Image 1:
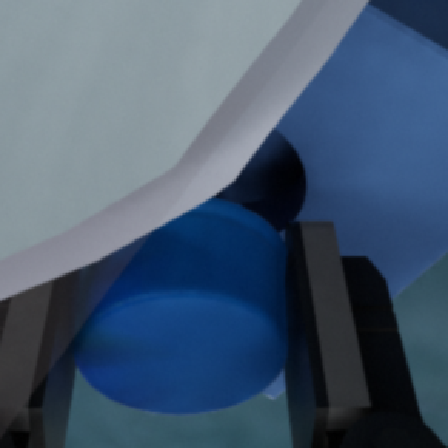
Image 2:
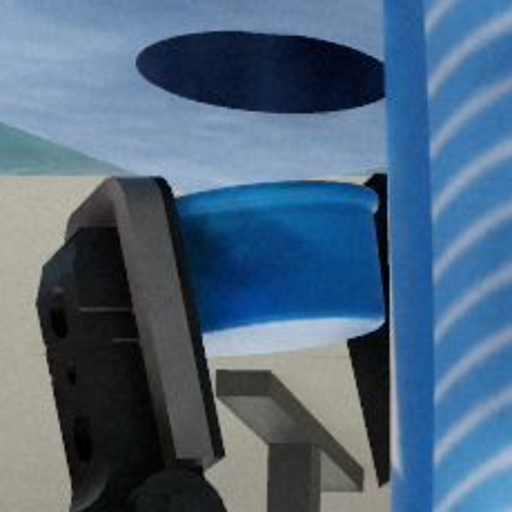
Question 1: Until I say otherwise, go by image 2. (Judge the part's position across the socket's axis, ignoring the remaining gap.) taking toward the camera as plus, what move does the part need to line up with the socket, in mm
+2.5 mm
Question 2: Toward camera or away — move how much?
2.5 mm toward the camera.
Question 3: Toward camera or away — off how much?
2.5 mm away from the camera.
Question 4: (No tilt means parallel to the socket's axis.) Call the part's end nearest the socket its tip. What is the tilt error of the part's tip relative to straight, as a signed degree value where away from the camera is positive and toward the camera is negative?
-4°
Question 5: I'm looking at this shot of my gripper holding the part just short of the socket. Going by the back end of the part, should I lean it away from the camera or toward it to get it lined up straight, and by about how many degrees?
Toward the camera, 4°
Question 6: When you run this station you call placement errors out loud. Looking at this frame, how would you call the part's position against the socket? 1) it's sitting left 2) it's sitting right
1
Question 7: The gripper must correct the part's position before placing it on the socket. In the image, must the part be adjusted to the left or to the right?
To the right
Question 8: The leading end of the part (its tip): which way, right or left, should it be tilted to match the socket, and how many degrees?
Right, 10°
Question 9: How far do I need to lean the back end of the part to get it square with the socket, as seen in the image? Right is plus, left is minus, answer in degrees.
-10°
